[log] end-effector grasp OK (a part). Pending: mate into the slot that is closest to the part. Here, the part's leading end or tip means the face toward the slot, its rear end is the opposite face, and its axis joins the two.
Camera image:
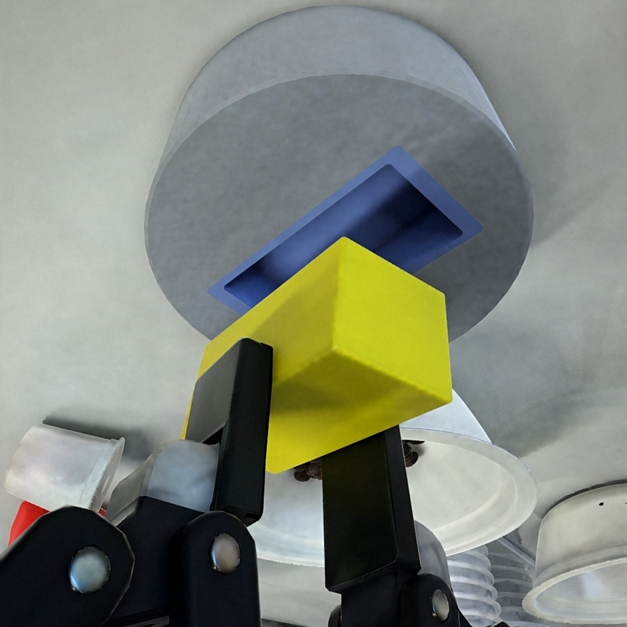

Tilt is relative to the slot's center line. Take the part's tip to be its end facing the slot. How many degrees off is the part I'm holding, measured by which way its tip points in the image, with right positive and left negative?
6°
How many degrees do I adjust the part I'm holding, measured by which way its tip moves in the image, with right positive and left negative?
-6°
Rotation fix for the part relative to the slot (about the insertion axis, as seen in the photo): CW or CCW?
CW
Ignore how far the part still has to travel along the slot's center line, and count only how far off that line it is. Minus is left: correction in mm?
7.2 mm
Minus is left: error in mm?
-7.2 mm
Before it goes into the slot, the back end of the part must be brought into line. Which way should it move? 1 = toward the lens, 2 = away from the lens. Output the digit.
1
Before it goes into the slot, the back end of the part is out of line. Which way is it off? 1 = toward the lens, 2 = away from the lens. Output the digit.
2
